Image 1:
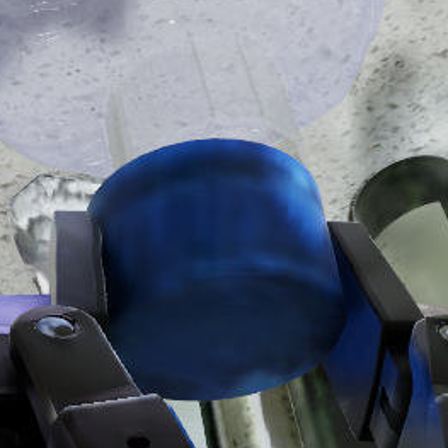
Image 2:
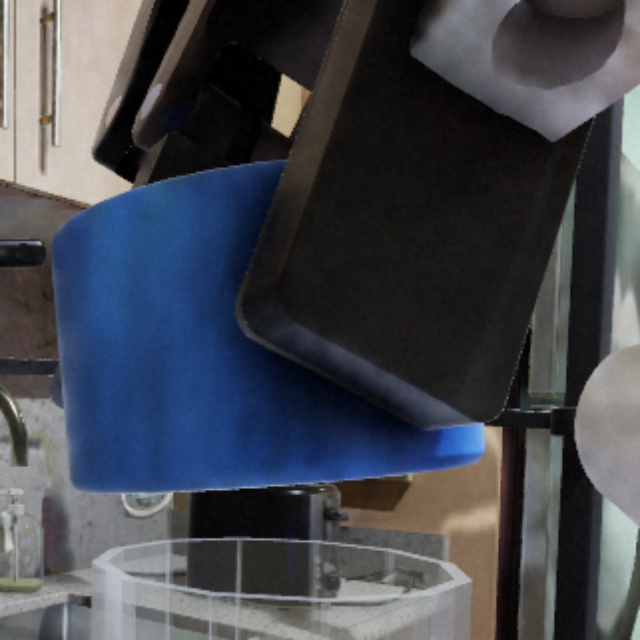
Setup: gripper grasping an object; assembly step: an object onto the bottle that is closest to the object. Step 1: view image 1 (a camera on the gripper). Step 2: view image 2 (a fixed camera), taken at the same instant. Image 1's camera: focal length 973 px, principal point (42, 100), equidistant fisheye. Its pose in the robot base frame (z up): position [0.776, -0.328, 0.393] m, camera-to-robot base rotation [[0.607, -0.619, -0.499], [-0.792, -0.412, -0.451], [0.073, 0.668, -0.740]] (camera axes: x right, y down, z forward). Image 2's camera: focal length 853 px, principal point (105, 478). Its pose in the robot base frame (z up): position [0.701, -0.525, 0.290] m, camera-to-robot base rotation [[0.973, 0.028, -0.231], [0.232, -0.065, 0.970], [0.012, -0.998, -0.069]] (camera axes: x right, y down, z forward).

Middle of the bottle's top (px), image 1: (217, 188)
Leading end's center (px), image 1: (202, 213)
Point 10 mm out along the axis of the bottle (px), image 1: (228, 229)
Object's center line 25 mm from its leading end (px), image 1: (218, 337)
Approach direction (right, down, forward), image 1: [-0.07, -0.67, 0.74]
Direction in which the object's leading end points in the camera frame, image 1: [-0.01, -0.73, 0.69]
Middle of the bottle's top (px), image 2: (272, 563)
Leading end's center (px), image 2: (270, 478)
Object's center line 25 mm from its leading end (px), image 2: (251, 238)
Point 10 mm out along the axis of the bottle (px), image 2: (275, 462)
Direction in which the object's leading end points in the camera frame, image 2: [0.09, 1.00, 0.04]
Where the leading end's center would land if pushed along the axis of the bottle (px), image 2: (268, 554)
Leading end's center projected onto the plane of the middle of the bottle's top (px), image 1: (193, 179)

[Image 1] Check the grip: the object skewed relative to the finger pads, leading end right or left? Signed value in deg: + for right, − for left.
-2

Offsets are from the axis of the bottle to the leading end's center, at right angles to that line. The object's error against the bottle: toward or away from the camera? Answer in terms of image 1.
Toward

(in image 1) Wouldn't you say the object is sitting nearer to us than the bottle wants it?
Yes

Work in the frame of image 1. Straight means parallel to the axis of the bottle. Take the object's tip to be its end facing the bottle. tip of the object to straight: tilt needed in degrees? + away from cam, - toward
+3°

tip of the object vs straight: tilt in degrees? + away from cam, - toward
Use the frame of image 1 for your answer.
-3°

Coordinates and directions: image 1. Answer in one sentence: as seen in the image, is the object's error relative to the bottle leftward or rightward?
Its error is leftward.

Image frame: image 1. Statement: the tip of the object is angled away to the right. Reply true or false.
true

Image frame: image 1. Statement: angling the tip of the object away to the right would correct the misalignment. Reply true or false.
false

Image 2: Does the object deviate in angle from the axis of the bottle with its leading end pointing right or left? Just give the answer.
Right

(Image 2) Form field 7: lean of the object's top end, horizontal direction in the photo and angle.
Left, 6°
